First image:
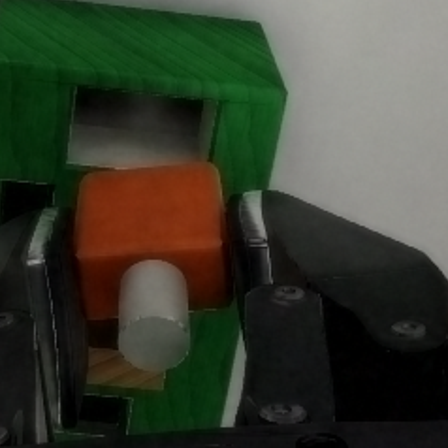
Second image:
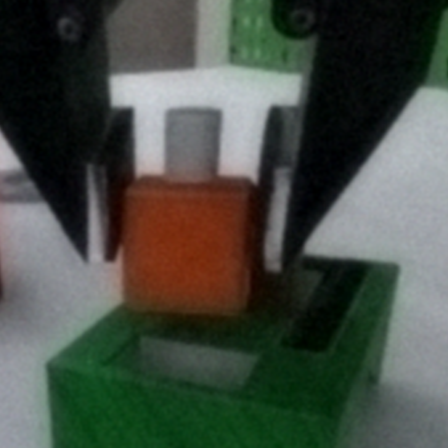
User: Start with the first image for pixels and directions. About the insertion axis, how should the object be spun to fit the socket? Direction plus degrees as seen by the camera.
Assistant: CW 14°

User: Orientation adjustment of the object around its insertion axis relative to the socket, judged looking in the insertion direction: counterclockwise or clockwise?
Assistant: clockwise

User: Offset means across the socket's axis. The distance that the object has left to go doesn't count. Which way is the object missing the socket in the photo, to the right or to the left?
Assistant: It's missing it to the right.

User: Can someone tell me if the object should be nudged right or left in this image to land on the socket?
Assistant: It should be nudged left.

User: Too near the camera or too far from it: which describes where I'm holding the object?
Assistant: Too far from it.

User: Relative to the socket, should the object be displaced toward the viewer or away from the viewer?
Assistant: Toward the viewer

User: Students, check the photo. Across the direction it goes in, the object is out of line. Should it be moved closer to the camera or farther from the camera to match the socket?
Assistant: Closer
